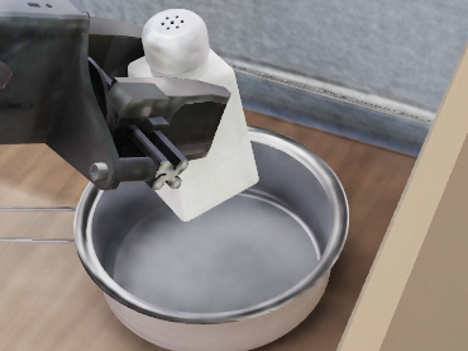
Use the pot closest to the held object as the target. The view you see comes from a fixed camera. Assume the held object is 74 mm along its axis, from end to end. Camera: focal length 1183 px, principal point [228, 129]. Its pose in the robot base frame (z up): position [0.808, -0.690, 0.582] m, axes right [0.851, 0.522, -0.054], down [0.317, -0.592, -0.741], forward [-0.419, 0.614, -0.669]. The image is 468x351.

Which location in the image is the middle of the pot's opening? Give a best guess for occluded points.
[210, 213]
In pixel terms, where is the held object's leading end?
[198, 178]
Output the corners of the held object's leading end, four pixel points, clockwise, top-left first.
[137, 174], [211, 134], [261, 182], [184, 225]
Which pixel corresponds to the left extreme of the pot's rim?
[83, 226]
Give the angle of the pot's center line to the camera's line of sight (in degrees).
44.0°
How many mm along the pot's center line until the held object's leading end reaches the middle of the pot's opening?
3.7 mm
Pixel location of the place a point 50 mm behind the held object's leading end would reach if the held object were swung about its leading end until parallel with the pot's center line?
[188, 75]
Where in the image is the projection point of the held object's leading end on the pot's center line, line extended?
[210, 207]
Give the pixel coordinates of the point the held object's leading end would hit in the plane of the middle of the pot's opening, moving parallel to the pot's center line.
[199, 185]
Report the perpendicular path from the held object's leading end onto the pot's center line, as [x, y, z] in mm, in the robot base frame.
[11.8, -10.6, 0.0]
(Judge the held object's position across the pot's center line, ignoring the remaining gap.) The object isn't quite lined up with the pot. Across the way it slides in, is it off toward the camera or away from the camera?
away
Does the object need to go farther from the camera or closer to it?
Closer to the camera, by 15.5 mm.
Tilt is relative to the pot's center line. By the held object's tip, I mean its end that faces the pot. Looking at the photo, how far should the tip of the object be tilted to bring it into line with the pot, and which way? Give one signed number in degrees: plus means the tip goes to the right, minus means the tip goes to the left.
-2.8°
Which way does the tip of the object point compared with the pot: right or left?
Right
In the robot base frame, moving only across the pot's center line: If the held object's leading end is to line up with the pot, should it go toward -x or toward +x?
+x
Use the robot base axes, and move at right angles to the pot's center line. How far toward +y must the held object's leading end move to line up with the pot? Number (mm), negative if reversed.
-10.6
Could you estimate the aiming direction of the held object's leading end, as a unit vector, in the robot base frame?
[0.03, 0.04, -1.00]
